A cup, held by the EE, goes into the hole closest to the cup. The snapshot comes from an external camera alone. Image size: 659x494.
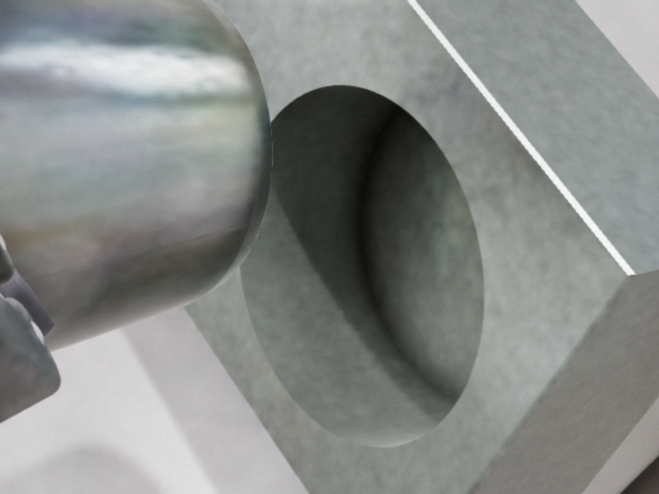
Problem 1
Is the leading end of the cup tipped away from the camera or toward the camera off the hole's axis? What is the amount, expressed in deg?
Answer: Away, 3°
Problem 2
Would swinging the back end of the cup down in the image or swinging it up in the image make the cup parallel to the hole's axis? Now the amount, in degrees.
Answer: Down, 1°
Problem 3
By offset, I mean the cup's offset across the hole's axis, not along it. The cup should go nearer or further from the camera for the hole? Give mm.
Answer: Further, 10.5 mm.
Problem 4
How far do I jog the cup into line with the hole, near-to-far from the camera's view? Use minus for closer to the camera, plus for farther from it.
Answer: +10.5 mm
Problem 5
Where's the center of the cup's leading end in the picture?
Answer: [165, 139]
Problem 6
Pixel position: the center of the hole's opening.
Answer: [353, 267]
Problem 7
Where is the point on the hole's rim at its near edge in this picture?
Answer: [480, 251]
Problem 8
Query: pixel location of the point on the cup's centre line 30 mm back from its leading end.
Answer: [31, 152]
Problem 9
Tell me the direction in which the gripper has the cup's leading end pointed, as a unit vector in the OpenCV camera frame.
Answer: [0.70, -0.12, 0.70]
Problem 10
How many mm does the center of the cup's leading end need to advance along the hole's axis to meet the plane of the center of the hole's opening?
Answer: 49.0 mm
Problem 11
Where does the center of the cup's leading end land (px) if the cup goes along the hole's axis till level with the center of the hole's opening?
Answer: [363, 113]
